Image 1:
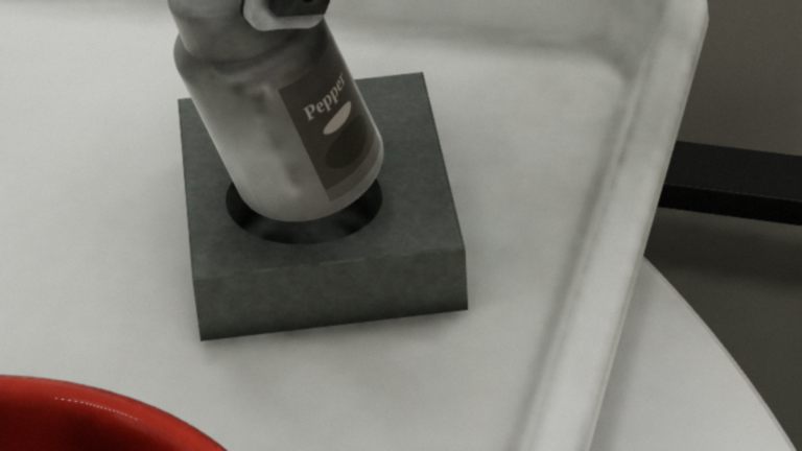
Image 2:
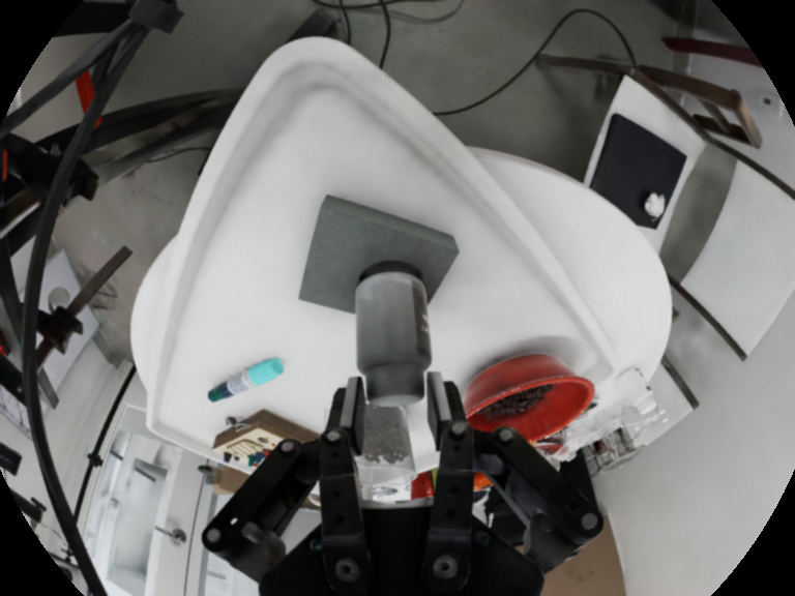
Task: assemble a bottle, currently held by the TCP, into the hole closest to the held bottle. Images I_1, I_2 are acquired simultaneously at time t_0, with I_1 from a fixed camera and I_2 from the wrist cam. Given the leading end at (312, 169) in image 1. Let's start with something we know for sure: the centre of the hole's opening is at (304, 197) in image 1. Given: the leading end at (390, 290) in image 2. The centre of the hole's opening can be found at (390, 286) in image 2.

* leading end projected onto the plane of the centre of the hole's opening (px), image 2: (389, 282)
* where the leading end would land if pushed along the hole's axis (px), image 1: (314, 192)
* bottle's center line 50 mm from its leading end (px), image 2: (394, 363)
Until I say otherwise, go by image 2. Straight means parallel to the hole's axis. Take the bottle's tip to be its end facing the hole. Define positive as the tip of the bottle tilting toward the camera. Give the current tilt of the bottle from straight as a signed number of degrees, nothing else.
16
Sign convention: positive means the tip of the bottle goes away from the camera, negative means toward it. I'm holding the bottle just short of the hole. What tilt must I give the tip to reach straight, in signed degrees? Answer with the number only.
16
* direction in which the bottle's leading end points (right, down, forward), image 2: [-0.06, -0.83, 0.56]
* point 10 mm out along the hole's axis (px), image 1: (301, 167)
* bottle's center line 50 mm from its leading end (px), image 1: (252, 36)
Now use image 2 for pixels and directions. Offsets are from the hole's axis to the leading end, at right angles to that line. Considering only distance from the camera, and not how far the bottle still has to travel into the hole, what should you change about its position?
Move it farther from the camera
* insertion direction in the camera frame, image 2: [-0.04, -0.64, 0.76]
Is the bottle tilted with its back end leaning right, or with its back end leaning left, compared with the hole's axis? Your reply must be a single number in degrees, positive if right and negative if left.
+1
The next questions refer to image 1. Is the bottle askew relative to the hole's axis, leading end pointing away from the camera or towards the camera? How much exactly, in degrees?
away, 7°
